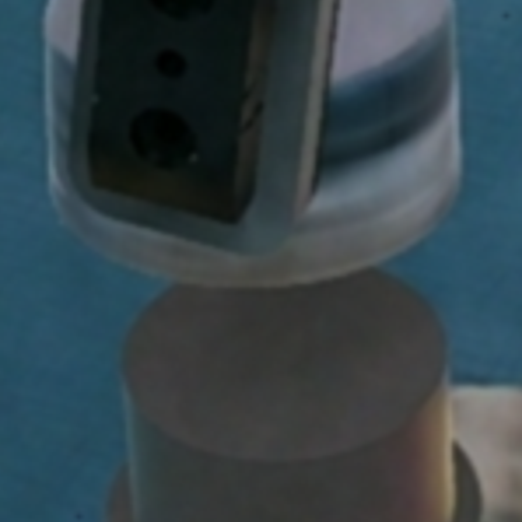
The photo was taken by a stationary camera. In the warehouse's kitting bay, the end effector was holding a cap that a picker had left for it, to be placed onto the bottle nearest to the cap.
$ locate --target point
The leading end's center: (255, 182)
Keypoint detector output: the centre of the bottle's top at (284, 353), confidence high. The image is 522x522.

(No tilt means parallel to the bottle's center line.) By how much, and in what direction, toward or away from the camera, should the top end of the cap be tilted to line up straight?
6° toward the camera
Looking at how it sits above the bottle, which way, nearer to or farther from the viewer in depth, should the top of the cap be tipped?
Toward the viewer
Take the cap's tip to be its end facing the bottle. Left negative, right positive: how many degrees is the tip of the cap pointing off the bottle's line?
-2°
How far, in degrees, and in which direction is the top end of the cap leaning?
2° to the right
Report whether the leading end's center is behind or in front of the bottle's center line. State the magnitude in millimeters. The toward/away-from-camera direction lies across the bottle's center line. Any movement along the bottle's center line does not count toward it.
Behind, 8.7 mm
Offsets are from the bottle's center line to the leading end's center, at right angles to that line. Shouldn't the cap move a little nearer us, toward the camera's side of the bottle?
Yes
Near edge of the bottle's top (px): (291, 458)
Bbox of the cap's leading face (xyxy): [50, 79, 460, 290]
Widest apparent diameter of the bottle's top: 326 px
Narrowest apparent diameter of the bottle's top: 202 px
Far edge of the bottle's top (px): (277, 253)
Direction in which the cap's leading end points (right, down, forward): [0.02, 0.83, 0.56]
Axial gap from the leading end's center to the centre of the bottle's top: 14.3 mm
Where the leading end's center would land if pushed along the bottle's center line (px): (263, 299)
